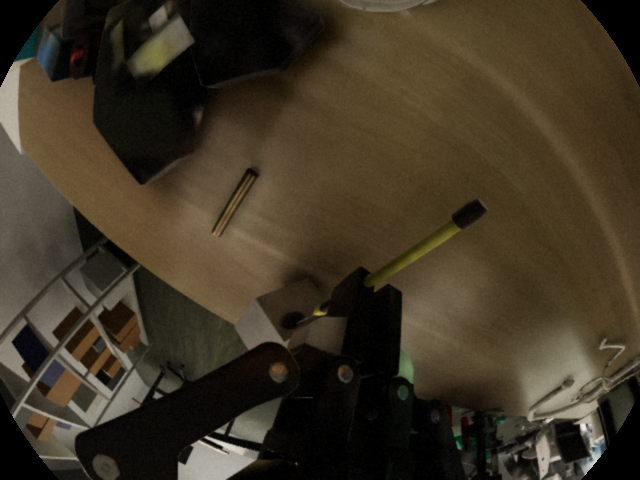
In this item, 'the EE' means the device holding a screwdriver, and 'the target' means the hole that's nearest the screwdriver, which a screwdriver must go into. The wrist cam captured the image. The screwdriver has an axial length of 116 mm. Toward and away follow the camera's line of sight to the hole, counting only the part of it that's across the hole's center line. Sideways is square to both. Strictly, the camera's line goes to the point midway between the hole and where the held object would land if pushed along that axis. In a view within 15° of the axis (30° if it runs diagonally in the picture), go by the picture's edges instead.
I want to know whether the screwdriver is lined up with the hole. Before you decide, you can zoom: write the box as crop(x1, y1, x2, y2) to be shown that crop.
crop(240, 240, 350, 350)
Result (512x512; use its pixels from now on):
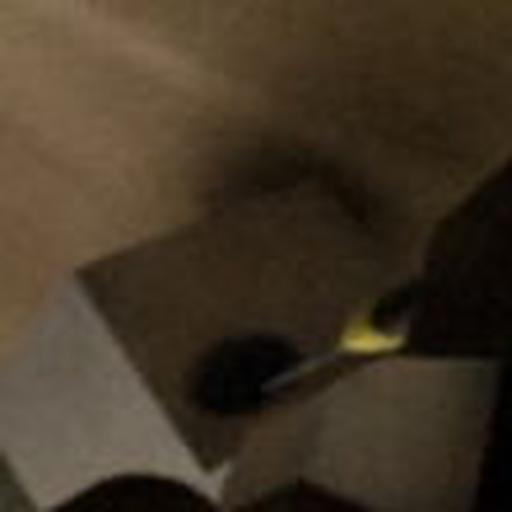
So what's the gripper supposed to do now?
Swing the screwdriver's rear end 6.1 degrees toward the top of the picture and 10.3 degrees away from the viewer, pivoting on its leading end. Shift the screwdriver 3 mm toward the top of the picture and 6 mm away from the viewer. Then guide it straight in.
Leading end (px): [258, 390]
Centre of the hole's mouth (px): [246, 374]
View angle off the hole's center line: 39.3 degrees
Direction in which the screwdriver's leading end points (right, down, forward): [-0.51, 0.51, 0.69]
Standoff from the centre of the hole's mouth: 7 mm
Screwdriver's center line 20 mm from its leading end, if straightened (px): [341, 317]
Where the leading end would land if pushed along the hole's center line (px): [234, 411]
